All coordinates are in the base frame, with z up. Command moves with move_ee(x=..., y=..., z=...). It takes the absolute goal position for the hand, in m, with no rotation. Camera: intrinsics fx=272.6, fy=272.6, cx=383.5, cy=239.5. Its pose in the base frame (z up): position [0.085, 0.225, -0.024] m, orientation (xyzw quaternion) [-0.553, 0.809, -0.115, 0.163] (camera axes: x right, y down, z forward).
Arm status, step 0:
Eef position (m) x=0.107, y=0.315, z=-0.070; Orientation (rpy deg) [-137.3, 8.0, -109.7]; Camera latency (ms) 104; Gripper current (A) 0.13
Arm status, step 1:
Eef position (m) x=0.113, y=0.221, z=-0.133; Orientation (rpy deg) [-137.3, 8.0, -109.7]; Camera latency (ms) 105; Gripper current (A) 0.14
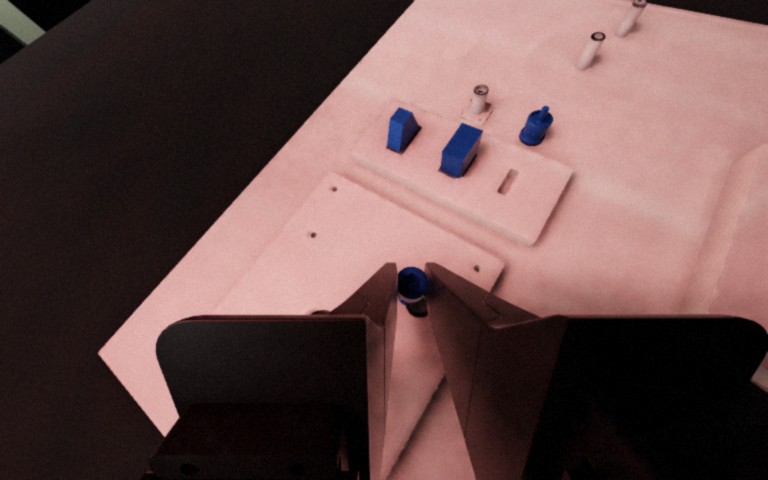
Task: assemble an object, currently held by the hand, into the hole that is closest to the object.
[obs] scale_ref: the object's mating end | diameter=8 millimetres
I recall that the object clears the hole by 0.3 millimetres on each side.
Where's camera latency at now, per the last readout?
105 ms

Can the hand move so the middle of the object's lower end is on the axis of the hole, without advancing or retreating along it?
move_ee(x=0.108, y=0.217, z=-0.133)
